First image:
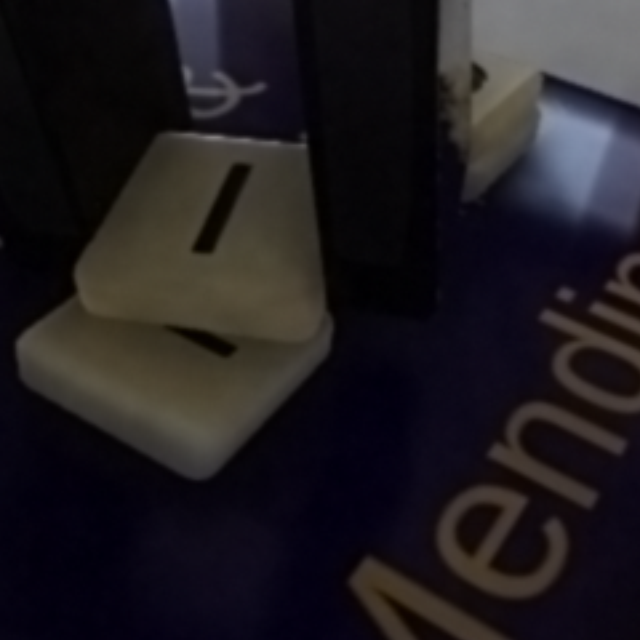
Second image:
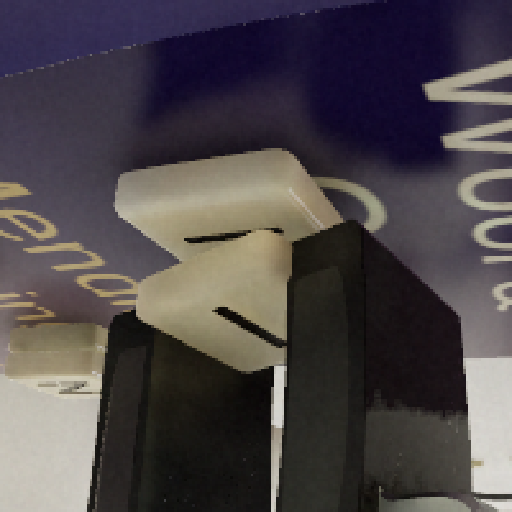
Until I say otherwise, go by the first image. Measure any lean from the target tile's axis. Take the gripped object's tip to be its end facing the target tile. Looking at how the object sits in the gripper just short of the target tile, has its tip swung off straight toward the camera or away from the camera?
Its tip has swung 5° away from the camera.

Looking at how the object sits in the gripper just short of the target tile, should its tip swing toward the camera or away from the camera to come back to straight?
Its tip should swing 5° toward the camera.

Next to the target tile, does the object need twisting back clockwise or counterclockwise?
clockwise

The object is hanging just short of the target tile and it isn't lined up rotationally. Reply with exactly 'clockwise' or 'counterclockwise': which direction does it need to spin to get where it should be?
clockwise

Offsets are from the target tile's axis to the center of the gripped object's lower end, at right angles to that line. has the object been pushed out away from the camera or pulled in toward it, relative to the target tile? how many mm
pushed out away from the camera, 5.3 mm

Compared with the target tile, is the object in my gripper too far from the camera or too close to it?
It's too far from the camera.

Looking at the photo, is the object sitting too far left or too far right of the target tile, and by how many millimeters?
Too far right, 3.9 mm

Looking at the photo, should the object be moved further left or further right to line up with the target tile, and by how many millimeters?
Further left, 3.9 mm

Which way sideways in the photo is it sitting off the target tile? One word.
right

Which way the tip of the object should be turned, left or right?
It should be turned to the left.

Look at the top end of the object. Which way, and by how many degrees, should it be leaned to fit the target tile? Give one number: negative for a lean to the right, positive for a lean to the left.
-9°
